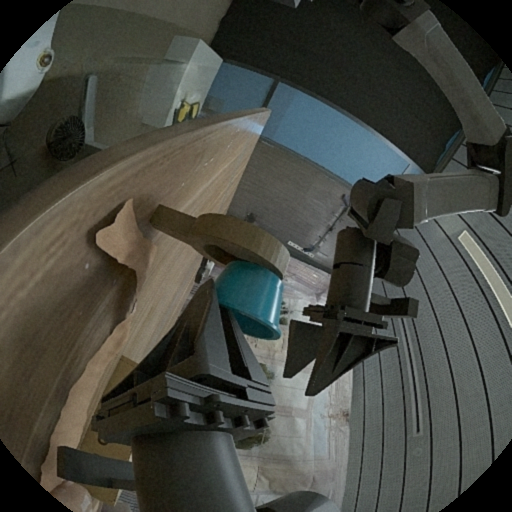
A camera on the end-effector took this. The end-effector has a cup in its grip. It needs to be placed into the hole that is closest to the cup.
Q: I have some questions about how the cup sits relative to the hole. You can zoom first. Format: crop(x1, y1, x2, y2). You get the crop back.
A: crop(150, 200, 330, 380)
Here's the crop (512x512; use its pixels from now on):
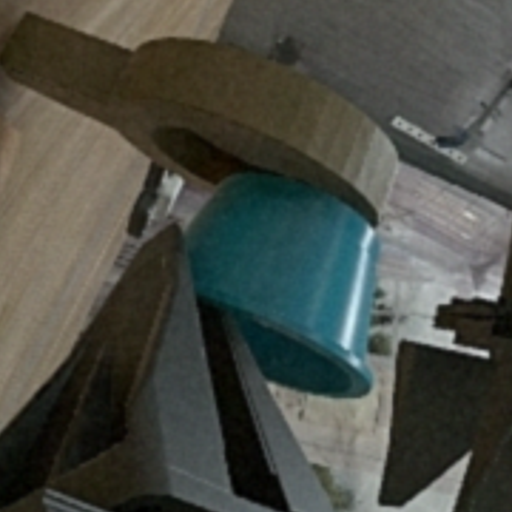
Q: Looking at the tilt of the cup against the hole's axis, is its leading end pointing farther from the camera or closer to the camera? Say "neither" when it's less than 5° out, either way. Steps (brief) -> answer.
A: If it were straight, the cup would be seen about 78° from end-on
It's seen about 65° from end-on
Its tail end leans 78 - 65 = 13° closer to the camera, so its leading end points farther from the camera
So: Farther
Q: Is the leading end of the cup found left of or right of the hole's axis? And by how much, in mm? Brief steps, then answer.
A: Leading end at (296, 225), hole at (237, 174)
Gap along the axis ≈ 8.2 mm
Pushed straight in, it lands at (305, 201)
Its miss has a component of 73.4 px right
Scale that way ≈ 3.17 px/mm
Offset = 73.4 / 3.17 = 23.2 mm
So: 23.2 mm right
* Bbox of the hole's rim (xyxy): [150, 126, 328, 215]
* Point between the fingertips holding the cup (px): (174, 248)
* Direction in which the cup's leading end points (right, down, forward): [0.34, -0.79, 0.51]
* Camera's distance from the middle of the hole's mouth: 19.6 cm
